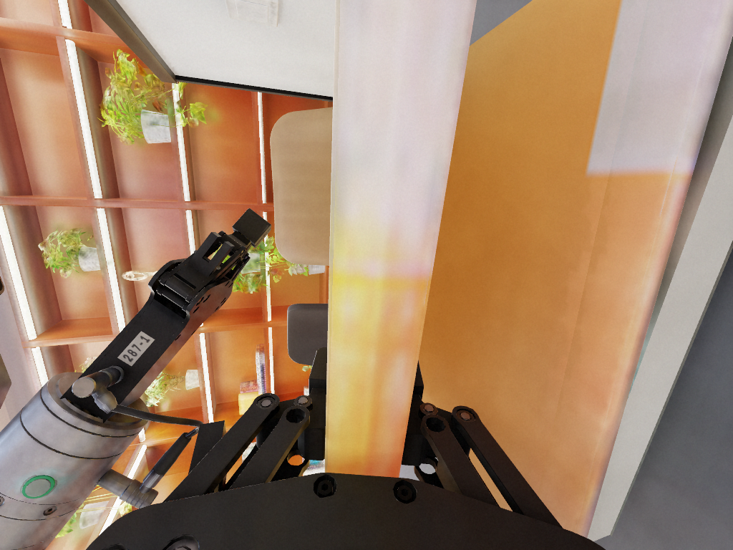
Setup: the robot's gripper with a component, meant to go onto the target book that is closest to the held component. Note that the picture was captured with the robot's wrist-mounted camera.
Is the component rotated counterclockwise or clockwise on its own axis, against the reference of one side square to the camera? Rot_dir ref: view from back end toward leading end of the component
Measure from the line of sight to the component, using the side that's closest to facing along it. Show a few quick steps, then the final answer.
Across its leading end, its midline runs from [373, 453] to [420, 21]
Square to the camera, that would run from [376, 532] to [403, 85]
So it's rolled about 26° clockwise
So: clockwise
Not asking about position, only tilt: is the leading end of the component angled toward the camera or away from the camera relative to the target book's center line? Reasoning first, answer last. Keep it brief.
If it were straight, the component would be seen about 69° from end-on
It's seen about 84° from end-on
Its back end leans 84 - 69 = 15° away from the camera, so its leading end points toward the camera
So: toward
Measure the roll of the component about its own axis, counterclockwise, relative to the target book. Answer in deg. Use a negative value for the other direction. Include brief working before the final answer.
Across its leading end, its midline runs from [373, 453] to [420, 21]
Matched to the target book, that would run from [373, 476] to [414, 39]
So it's rolled about 8° clockwise
So: -8
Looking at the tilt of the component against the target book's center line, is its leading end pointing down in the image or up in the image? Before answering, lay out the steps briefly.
Leading end at [390, 297]
20 mm back along its center line: [348, 294]
If it were straight, that would be at [349, 300]
The difference has a component of 5.6 px up in the image
At about 2.17 px/mm, that's 5.6 / 2.17 = 2.6 mm
Its back end leans asin(2.6 / 20) = 7° that way, so its leading end points down in the image
So: down
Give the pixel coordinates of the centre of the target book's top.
[465, 277]
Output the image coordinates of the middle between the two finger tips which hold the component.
[365, 375]
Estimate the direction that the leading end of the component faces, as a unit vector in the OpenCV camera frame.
[1.00, 0.07, 0.01]
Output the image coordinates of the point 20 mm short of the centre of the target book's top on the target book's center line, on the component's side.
[429, 279]
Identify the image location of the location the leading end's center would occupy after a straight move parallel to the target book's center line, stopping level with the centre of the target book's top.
[464, 292]
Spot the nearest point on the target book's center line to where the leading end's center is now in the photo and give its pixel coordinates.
[390, 281]
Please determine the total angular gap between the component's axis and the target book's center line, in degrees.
18°
